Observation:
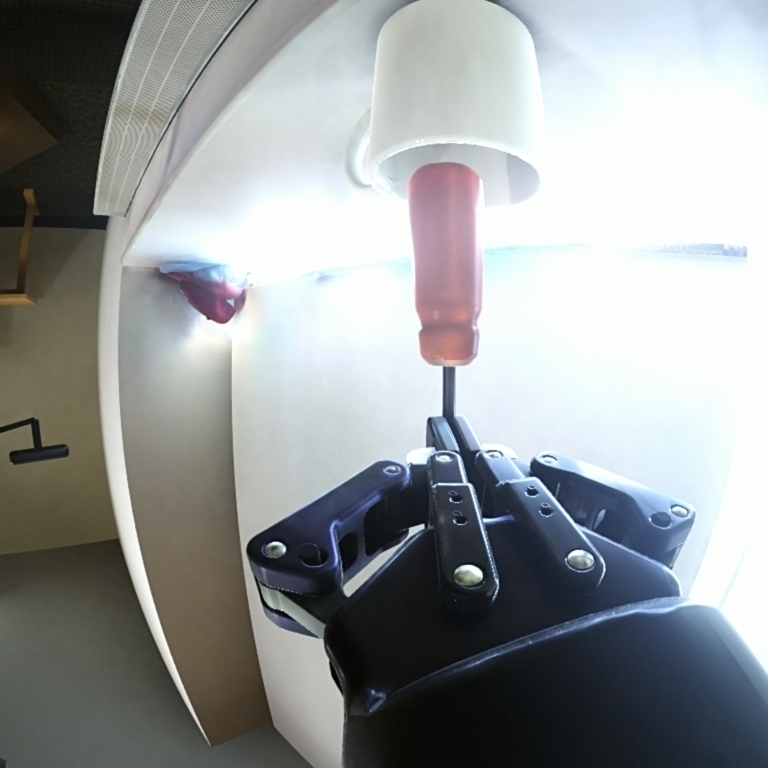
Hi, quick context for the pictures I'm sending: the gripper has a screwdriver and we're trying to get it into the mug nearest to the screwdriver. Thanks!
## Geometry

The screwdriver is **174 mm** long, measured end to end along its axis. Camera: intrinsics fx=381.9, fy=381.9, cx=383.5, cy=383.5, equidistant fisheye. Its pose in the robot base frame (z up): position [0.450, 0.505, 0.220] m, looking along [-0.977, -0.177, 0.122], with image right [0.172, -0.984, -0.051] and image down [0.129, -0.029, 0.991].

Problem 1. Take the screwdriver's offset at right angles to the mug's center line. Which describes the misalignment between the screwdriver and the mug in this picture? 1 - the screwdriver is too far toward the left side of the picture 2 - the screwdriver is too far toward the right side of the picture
1
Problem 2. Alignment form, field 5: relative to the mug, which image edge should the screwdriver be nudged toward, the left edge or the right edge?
Right edge
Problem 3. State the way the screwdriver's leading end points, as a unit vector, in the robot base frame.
[-0.01, 0.07, -1.00]
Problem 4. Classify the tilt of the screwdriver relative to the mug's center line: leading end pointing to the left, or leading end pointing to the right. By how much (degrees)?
4° left
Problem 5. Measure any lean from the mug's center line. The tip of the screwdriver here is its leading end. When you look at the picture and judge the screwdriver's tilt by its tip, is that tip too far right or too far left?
The tip is too far left.
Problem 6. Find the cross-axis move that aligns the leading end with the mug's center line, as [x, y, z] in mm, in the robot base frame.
[-16.8, -12.9, 0.0]
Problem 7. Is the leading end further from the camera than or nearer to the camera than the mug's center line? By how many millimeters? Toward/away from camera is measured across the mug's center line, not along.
20 mm nearer
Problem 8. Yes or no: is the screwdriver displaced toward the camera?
Yes
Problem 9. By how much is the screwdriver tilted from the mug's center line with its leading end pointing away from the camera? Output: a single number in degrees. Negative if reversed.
-1
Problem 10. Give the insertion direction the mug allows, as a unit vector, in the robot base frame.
[0.00, 0.00, -1.00]
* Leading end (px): (444, 174)
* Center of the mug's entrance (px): (457, 182)
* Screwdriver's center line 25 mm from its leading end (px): (446, 225)
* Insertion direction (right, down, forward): [0.05, -0.99, -0.12]
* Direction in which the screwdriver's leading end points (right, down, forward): [-0.02, -0.99, -0.12]
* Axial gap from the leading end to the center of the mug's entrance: 5 mm
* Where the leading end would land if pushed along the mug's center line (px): (444, 165)
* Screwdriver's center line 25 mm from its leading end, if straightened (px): (442, 225)
